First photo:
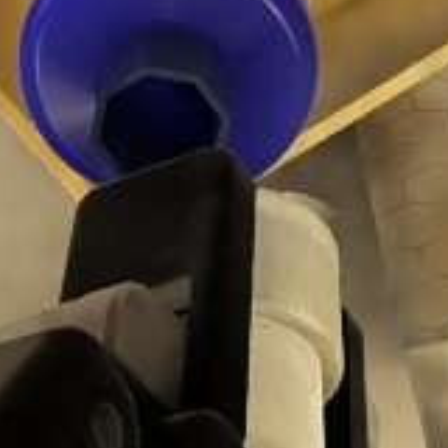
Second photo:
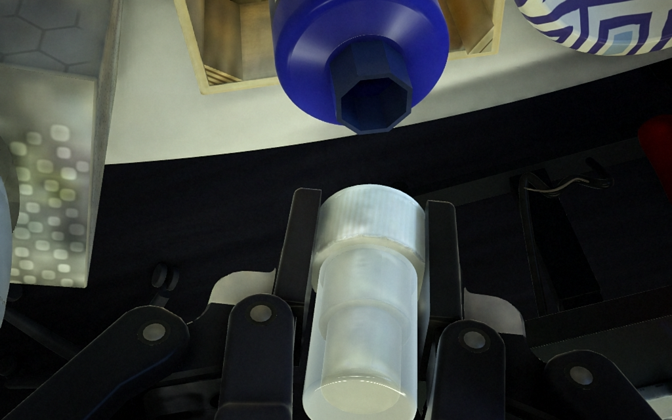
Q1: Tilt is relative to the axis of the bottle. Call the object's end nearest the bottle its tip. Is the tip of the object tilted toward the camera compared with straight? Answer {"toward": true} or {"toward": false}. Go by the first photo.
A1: {"toward": true}

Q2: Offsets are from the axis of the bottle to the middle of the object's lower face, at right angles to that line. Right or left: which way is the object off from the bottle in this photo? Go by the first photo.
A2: It's off to the right.

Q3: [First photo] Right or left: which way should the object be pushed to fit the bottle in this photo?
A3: It should be pushed to the left.

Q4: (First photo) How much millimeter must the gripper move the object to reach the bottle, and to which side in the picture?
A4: 10.5 mm to the left
